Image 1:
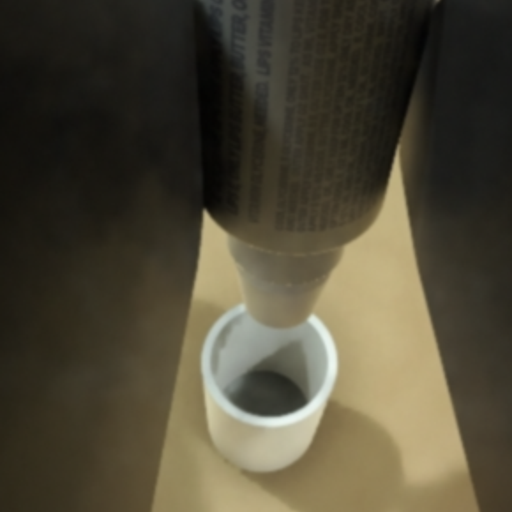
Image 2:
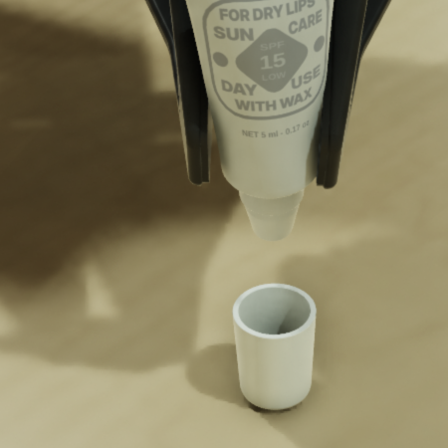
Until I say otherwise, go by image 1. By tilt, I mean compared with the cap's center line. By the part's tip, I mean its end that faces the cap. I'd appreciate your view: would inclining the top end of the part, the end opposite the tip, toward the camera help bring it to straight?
Yes
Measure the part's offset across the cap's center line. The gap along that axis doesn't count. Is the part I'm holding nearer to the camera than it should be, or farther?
It's nearer than it should be.
